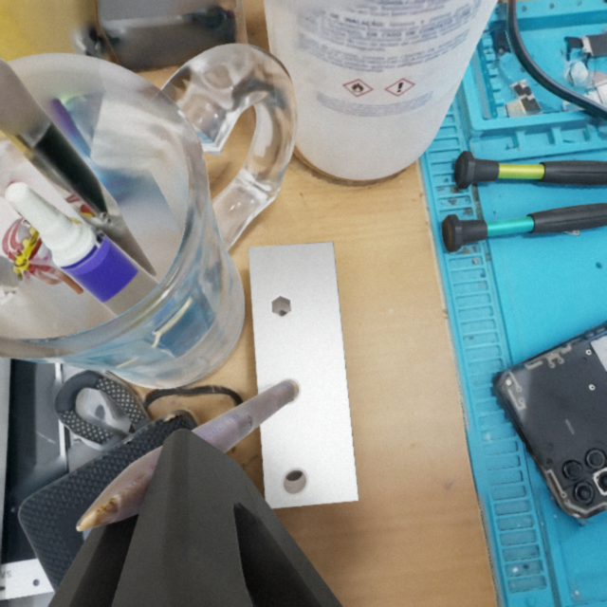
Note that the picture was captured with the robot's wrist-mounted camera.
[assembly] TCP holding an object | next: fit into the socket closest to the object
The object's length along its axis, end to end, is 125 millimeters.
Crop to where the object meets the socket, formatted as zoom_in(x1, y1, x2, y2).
zoom_in(250, 340, 350, 440)
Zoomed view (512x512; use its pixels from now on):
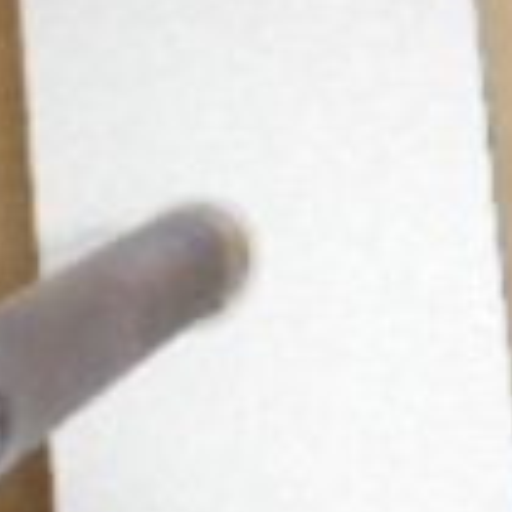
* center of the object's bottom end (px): (195, 257)
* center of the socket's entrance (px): (193, 264)
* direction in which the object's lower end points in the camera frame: [0.16, 0.04, 0.99]
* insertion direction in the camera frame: [-0.03, 0.19, 0.98]
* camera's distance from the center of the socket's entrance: 20.1 cm
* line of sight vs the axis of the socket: 1°
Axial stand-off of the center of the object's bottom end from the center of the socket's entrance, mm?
Hard to tell when looking along the axis: probably 6 to 27 mm. A side view would settle it.
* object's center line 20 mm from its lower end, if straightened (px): (197, 250)
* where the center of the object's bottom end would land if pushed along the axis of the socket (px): (194, 262)
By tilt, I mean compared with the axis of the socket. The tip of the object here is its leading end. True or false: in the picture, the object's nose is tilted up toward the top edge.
True
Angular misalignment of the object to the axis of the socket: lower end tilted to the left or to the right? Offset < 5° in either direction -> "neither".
right
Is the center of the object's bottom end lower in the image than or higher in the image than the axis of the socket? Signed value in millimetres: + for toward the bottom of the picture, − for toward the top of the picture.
-0.1
